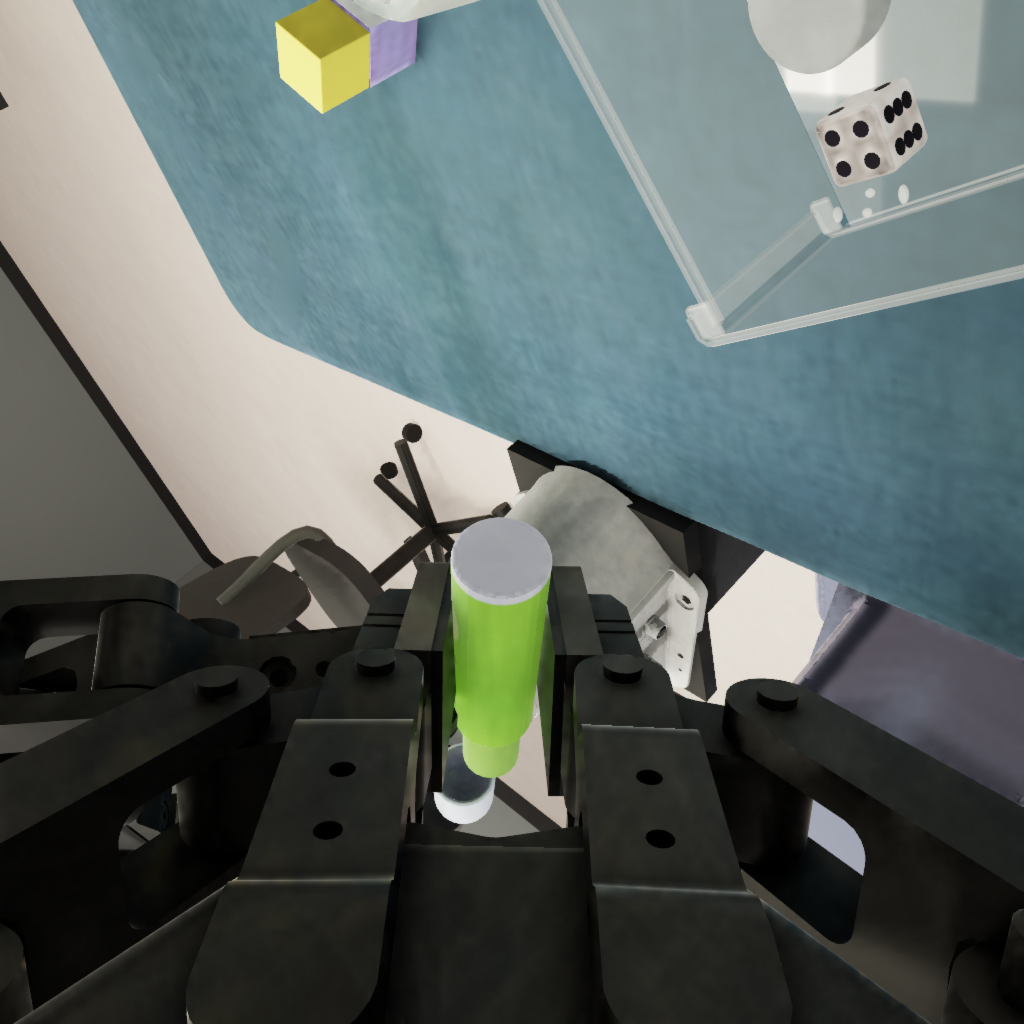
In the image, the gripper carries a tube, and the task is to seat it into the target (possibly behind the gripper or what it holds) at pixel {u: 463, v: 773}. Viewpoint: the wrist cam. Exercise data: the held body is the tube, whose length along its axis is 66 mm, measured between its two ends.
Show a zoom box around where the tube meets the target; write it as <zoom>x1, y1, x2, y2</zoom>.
<zoom>340, 650, 580, 890</zoom>
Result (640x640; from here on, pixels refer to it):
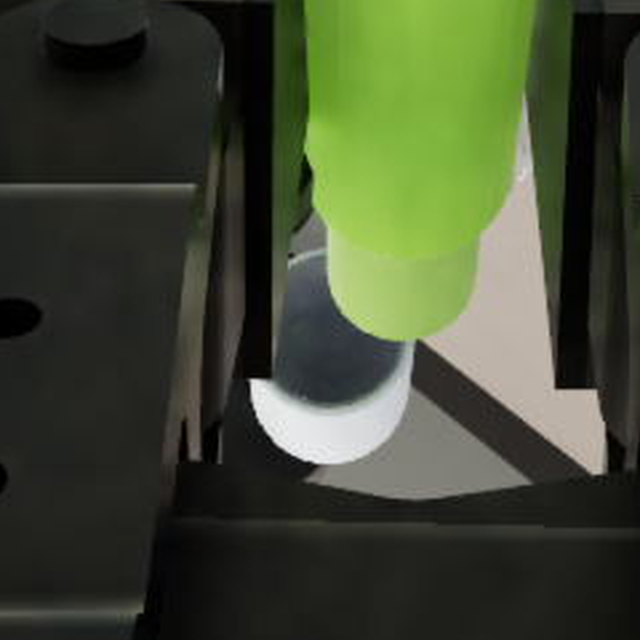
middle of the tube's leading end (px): x=402, y=269
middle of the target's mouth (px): x=330, y=330
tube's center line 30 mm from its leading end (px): x=413, y=73
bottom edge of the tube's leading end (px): x=401, y=341
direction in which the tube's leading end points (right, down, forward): [-0.04, 0.63, 0.78]

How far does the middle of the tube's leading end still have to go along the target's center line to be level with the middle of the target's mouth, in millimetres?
Hard to tell from nearly end-on: probably 13 to 36 mm. A look from the side would settle it.
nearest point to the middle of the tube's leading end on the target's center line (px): x=331, y=219
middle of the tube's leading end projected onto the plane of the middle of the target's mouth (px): x=392, y=375

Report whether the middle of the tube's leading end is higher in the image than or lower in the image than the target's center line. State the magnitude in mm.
lower, 4 mm

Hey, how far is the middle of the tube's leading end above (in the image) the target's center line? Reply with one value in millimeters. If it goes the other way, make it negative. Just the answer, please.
-4

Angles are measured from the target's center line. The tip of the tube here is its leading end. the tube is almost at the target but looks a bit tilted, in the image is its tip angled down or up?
its tip is angled down.

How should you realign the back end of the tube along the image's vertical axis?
Tilt it down
